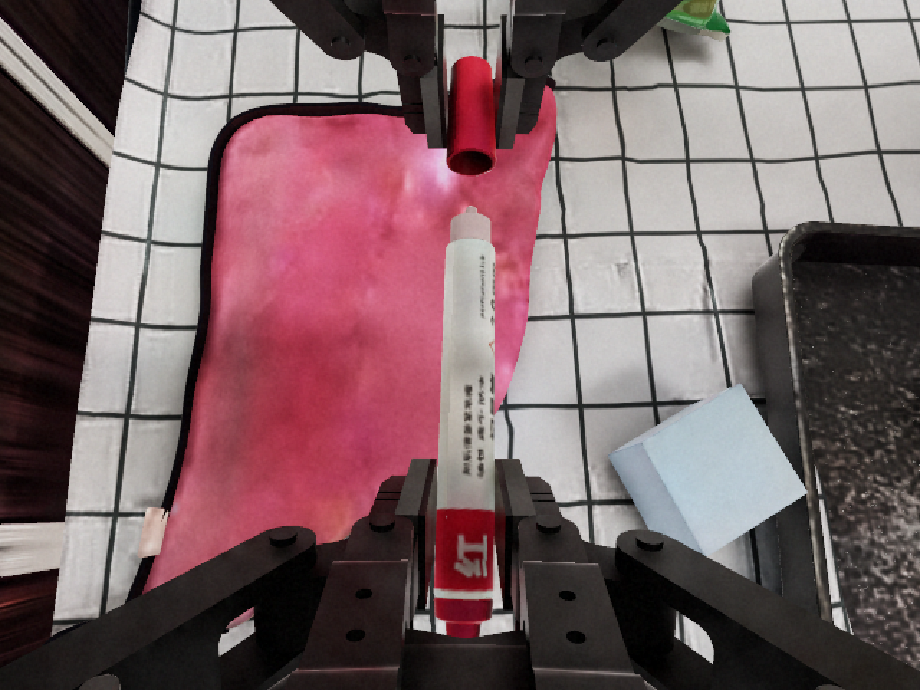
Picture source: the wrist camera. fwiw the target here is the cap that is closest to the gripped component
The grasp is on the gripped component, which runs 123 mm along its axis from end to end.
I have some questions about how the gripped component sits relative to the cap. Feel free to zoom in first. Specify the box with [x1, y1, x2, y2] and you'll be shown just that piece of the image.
[330, 60, 590, 320]
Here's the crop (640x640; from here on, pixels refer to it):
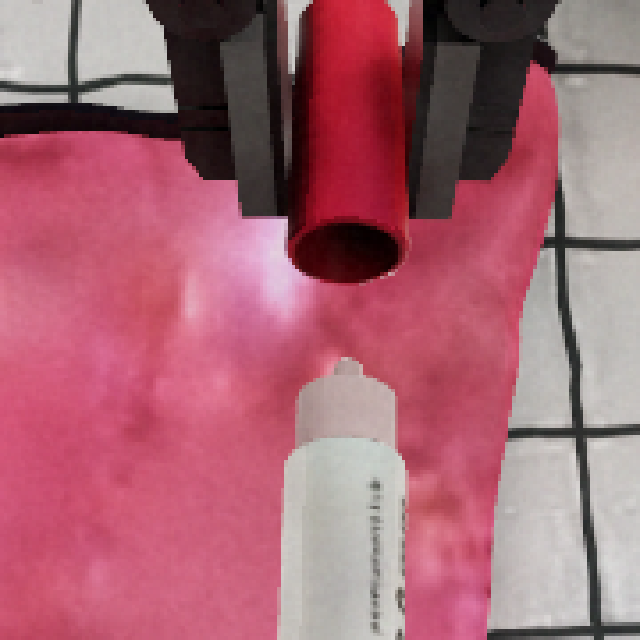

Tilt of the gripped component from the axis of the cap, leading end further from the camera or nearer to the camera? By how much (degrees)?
further, 4.4°

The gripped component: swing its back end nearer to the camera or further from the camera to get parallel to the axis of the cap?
further

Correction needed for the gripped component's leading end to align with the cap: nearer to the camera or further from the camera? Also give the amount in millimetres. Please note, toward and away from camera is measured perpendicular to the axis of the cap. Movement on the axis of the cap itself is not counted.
further, 1.7 mm

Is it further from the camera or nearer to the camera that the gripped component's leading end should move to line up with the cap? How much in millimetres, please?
further, 1.7 mm

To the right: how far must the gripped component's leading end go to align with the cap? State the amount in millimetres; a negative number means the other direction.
0.0

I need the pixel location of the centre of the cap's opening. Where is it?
(347, 253)

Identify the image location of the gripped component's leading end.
(347, 360)

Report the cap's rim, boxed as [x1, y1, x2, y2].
[295, 223, 400, 282]

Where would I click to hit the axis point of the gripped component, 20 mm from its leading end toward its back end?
(344, 499)

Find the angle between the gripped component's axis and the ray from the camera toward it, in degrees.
57.0°

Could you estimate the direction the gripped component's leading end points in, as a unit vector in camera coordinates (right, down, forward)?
[0.02, -0.94, 0.33]

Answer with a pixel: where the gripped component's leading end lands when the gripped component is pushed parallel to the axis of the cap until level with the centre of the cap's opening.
(347, 246)

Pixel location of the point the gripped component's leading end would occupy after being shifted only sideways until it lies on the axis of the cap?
(347, 366)
